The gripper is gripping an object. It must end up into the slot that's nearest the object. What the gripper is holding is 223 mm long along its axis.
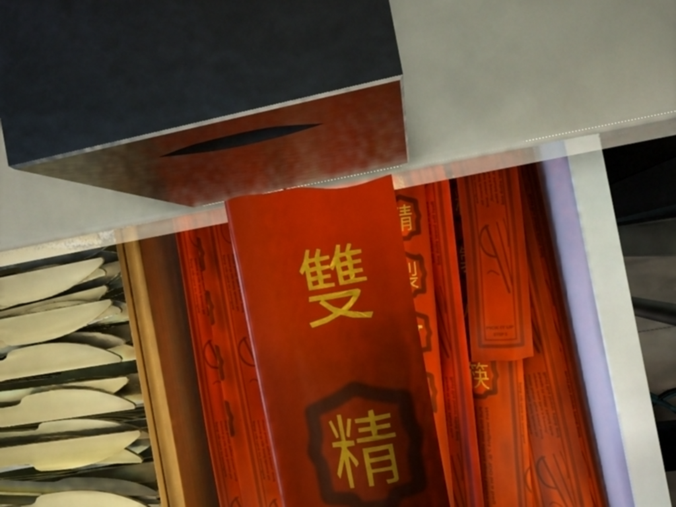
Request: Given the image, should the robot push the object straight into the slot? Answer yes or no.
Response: No. Swing the object's rear end 4 deg toward the camera, pivoting on its leading end. Move the object 9.4 mm left and 9.9 mm away from the camera. Then push it straight in.
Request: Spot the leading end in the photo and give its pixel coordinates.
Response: (305, 184)
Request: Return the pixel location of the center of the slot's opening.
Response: (240, 140)
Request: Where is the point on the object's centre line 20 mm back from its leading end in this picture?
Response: (328, 308)
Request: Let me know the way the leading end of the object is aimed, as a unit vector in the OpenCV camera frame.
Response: [-0.18, -0.98, -0.05]
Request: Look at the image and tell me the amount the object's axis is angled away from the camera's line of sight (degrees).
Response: 85
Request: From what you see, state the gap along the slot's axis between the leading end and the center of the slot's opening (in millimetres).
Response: 11.2
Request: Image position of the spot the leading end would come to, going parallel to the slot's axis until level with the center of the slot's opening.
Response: (293, 114)
